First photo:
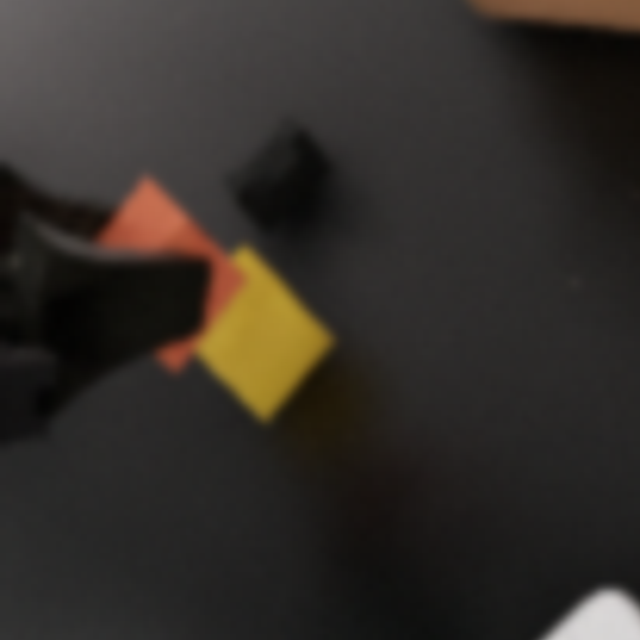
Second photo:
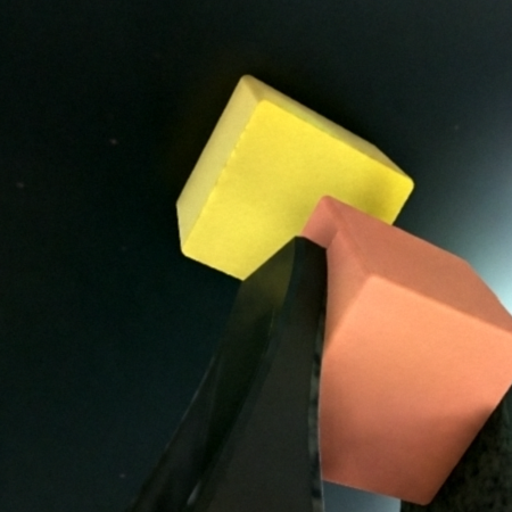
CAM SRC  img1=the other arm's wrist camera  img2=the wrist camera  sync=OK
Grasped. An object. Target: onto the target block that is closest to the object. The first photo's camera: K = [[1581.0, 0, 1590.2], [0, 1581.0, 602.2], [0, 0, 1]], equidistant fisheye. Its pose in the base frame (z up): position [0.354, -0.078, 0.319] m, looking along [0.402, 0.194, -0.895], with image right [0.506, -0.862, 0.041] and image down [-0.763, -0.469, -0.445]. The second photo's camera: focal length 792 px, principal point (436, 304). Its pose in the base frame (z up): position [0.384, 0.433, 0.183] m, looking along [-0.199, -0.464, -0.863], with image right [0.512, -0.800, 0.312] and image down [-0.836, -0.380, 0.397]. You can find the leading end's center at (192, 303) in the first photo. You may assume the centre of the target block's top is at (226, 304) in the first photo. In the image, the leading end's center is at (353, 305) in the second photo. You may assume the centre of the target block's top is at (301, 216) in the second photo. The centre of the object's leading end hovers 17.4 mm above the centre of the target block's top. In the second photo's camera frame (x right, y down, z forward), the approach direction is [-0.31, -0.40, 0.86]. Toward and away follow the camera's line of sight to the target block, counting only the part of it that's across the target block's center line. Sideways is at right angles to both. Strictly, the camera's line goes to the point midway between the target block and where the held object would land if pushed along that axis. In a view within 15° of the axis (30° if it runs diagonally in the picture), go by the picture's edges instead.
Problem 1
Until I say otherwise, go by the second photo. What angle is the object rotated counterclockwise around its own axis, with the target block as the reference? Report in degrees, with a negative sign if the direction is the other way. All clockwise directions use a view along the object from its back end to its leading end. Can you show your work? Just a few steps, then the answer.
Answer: Across its leading end, its midline runs from (308, 378) to (399, 228)
Matched to the target block, that would run from (307, 378) to (400, 228)
So it's rolled about 1° counterclockwise
Final answer: 1
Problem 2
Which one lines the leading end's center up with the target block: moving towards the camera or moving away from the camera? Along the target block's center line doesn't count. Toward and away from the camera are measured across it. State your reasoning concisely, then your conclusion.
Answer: The second photo: leading end at (353, 305), target block at (301, 216)
The first photo: leading end at (192, 303), target block at (226, 304)
Let g be the gap along the axis, d the offset away from the second photo's camera, and s the offset to the right in the second photo
s ≈ 0.4 mm
In the second photo it looks 19.1 mm out along the axis: 0.34 g + 0.94 d = 19.1
In the first photo it looks 8.6 mm out along the axis: 0.85 g - 0.44 d - 0.29 s = 8.6
Solving: g = 17.5 mm, d = 14.0 mm
Final answer: Towards
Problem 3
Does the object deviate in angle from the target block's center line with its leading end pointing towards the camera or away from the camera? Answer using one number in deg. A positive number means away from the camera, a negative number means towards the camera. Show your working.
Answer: Leading end at (353, 305)
30 mm back along its center line: (402, 395)
If it were straight, that would be at (395, 381)
The difference has a component of 15.9 px away from the camera
At about 5.28 px/mm, that's 15.9 / 5.28 = 3.0 mm
Its back end leans asin(3.0 / 30) = 6° that way, so its leading end points towards the camera
Final answer: -6
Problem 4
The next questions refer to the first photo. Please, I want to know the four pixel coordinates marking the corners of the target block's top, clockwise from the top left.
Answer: (243, 243), (283, 282), (210, 368), (173, 325)
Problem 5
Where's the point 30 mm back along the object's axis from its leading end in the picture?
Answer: (135, 250)
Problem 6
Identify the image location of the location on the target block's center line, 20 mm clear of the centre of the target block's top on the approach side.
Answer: (191, 265)
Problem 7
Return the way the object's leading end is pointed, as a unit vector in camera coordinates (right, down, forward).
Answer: [-0.08, 0.36, 0.93]
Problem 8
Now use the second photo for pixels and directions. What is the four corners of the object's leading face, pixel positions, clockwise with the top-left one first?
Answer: (322, 191), (468, 260), (378, 401), (230, 353)
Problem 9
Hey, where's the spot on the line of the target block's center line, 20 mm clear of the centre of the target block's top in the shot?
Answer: (320, 250)
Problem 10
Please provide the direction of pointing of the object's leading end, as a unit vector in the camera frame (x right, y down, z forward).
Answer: [-0.35, -0.47, 0.81]
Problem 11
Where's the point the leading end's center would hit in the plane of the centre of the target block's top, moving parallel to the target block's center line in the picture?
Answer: (334, 272)
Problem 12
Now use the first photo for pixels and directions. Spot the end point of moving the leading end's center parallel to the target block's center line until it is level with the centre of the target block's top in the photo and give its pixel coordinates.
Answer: (223, 336)
